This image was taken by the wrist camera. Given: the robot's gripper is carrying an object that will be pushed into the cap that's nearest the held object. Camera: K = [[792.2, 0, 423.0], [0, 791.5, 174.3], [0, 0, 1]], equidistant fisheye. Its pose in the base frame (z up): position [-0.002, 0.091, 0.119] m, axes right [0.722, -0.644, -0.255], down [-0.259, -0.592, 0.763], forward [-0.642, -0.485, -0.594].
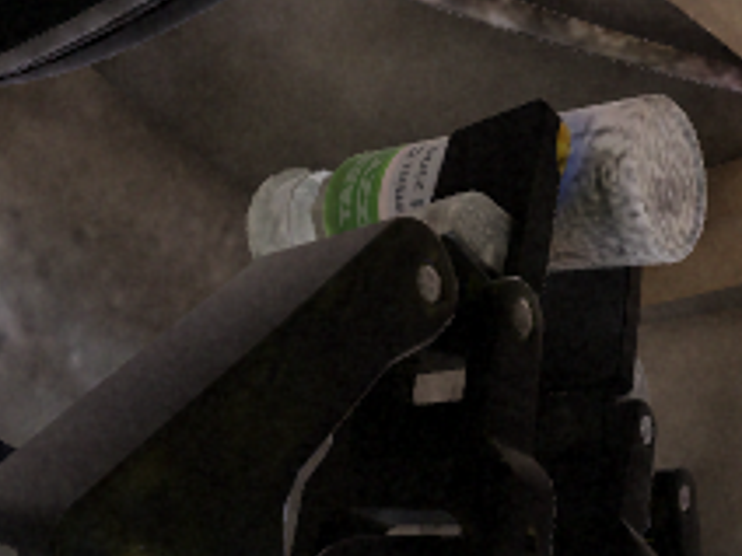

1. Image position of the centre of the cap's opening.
(333,227)
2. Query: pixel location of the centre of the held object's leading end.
(350,218)
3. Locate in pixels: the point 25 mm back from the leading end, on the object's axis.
(426,209)
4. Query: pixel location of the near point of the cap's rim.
(292,242)
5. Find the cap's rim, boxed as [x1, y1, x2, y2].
[289, 172, 373, 282]
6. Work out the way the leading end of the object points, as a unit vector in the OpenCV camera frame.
[-0.71, 0.12, 0.69]
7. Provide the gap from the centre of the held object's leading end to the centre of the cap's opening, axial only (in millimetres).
6
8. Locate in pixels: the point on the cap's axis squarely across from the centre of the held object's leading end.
(350,220)
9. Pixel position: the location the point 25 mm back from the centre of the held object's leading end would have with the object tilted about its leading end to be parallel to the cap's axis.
(428,189)
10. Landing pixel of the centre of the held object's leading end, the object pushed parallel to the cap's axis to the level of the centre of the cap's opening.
(332,225)
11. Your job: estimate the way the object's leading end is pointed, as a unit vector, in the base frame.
[-0.99, 0.05, -0.14]
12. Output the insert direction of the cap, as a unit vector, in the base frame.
[-1.00, 0.00, 0.04]
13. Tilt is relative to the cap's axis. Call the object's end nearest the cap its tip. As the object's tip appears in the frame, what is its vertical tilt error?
Tip tilted up
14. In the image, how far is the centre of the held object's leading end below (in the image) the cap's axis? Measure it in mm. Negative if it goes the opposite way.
0
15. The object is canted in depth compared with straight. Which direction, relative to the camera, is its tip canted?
Away from the camera
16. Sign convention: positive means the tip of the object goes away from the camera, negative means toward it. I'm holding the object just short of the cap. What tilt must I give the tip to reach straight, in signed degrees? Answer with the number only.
-6
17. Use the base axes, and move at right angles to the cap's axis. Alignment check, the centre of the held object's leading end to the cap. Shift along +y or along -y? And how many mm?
0 mm
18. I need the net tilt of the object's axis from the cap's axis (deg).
10
